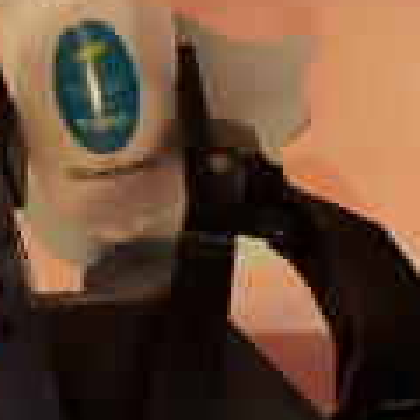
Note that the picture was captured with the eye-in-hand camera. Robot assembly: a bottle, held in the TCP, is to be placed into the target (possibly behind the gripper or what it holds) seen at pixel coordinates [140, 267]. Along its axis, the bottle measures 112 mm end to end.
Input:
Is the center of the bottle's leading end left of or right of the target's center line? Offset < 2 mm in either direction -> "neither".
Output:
neither
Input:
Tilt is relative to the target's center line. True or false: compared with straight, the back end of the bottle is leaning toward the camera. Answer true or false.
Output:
true
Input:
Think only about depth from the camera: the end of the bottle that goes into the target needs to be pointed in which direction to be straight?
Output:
Toward the camera
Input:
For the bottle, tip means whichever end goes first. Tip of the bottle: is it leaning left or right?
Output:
Left.
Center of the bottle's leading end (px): [119, 219]
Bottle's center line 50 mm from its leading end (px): [98, 102]
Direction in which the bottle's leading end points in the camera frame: [0.13, 0.77, 0.63]
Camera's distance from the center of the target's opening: 22.0 cm
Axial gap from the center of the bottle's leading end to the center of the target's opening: 26.2 mm
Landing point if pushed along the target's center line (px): [140, 271]
